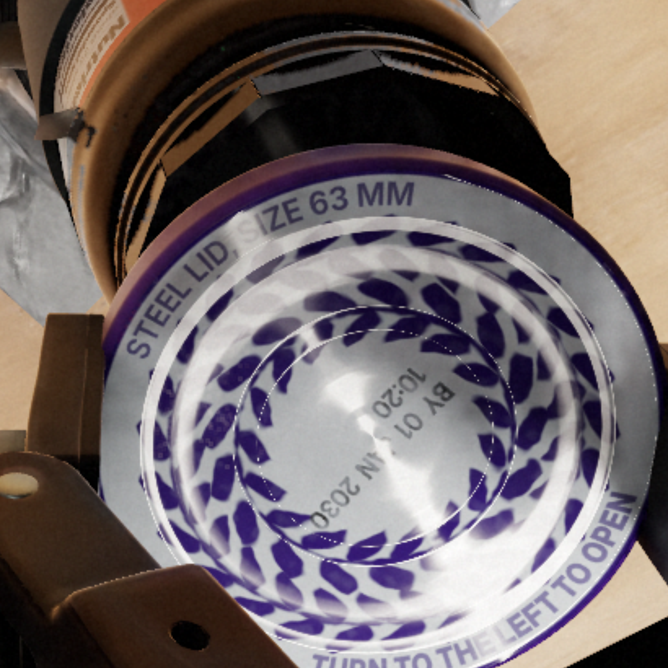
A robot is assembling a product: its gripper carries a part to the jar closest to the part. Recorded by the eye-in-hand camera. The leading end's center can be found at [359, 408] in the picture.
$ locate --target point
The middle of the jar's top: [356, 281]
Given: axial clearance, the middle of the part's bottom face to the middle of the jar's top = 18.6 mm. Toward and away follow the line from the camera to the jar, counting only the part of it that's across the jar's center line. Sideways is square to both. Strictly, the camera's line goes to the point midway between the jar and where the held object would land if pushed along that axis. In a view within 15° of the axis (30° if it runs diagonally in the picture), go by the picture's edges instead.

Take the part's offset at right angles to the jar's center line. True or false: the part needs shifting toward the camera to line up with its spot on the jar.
True

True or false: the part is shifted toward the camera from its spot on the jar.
False

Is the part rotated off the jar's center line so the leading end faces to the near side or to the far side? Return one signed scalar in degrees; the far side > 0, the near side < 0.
11
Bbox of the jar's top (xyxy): [131, 68, 579, 467]
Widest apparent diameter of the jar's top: 459 px
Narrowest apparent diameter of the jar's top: 383 px
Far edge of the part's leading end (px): [471, 624]
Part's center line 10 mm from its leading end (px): [376, 444]
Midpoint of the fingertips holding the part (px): [347, 383]
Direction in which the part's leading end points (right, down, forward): [0.03, -0.24, 0.97]
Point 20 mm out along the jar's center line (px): [402, 364]
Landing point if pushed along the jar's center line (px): [322, 328]
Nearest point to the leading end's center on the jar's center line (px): [398, 357]
